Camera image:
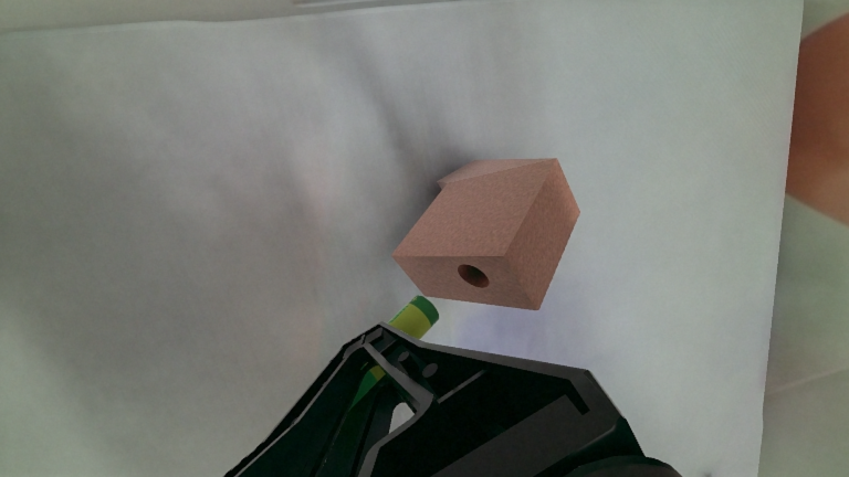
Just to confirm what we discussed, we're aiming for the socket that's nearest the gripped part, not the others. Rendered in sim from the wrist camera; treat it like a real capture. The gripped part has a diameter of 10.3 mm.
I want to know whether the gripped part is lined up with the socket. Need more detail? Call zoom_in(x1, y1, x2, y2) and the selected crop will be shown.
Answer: zoom_in(390, 210, 520, 340)
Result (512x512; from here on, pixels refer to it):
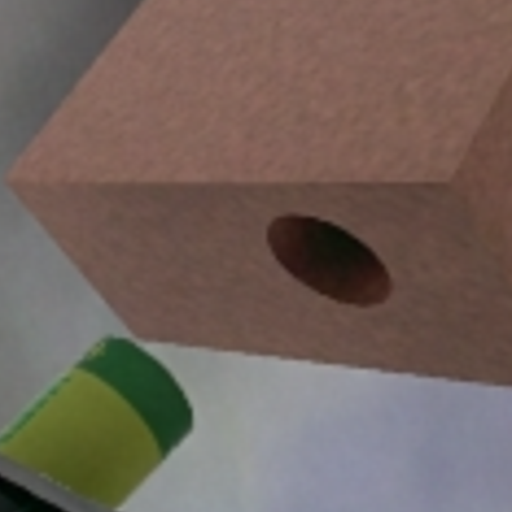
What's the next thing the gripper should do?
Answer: Tilt the gripped part's rear end 11° right, pivoting on its leading end. Shift the gripped part 7.0 mm right and 3.5 mm towards the camera. Then guide it straight in.
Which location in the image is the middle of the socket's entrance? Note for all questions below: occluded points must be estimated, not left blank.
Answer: (328, 261)
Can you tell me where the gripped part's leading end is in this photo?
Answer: (157, 372)
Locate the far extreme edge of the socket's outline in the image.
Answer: (309, 288)
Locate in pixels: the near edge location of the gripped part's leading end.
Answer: (169, 350)
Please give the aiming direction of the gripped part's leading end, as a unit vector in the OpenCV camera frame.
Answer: [0.67, -0.57, 0.48]
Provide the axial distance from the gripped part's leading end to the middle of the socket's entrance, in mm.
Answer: 15.0 mm
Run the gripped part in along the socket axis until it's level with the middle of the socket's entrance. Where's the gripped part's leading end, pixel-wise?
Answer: (245, 234)
